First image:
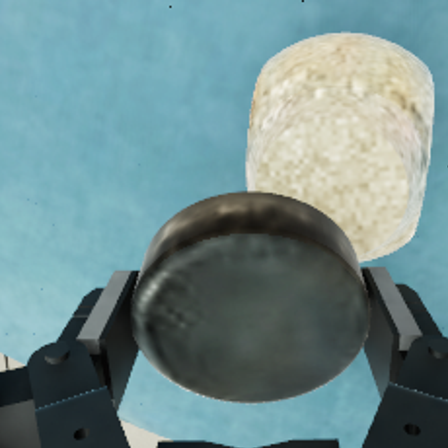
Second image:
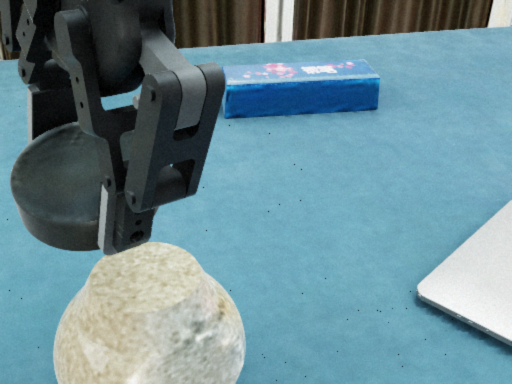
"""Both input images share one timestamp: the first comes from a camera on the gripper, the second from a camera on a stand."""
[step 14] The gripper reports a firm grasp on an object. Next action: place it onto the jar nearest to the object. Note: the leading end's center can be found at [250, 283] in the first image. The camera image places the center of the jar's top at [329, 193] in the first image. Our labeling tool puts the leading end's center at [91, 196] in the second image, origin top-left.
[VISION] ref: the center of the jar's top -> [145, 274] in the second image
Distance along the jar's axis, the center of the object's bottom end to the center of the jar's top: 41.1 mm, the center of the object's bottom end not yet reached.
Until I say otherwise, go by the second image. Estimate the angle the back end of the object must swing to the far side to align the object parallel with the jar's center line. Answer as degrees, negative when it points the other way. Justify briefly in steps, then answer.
Leading end at [91, 196]
10 mm back along its center line: [88, 181]
If it were straight, that would be at [89, 177]
The difference has a component of 2.8 px to the near side
At about 1.12 px/mm, that's 2.8 / 1.12 = 2.5 mm
Its back end leans asin(2.5 / 10) = 14° that way, so its leading end points to the far side
So: 14
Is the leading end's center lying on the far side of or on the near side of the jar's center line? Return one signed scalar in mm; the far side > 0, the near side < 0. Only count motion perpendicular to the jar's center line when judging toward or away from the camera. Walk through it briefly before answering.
The second image: leading end at [91, 196], jar at [145, 274]
The first image: leading end at [250, 283], jar at [329, 193]
Let g be the gap along the axis, d the offset away from the second image's camera, and s the offset to the right in the second image
s ≈ -21.5 mm
In the second image it looks 39.0 mm out along the axis: 0.78 g + 0.63 d + 0.03 s = 39.0
In the first image it looks -17.5 mm across the axis (right is positive): -0.96 d + 0.27 s = -17.5
Solving: g = 41.0 mm, d = 12.2 mm
So: 12.2
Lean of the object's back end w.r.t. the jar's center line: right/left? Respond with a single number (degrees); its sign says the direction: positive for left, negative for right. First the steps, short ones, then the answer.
Leading end at [91, 196]
10 mm back along its center line: [88, 181]
If it were straight, that would be at [89, 177]
The difference has a component of 1.2 px left
At about 2.24 px/mm, that's 1.2 / 2.24 = 0.5 mm
Its back end leans asin(0.5 / 10) = 3° that way, so its leading end points right
So: 3
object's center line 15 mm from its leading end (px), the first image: [250, 319]
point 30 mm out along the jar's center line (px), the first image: [321, 229]
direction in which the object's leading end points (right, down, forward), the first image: [0.00, -0.55, 0.84]
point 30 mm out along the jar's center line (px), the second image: [141, 224]
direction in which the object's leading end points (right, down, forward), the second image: [-0.03, 0.68, 0.74]
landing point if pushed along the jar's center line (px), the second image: [100, 264]
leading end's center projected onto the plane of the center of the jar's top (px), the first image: [274, 226]
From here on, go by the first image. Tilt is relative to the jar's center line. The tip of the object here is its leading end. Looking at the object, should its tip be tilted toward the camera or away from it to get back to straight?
away
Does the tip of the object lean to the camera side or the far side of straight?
It leans to the camera side, by 6°.
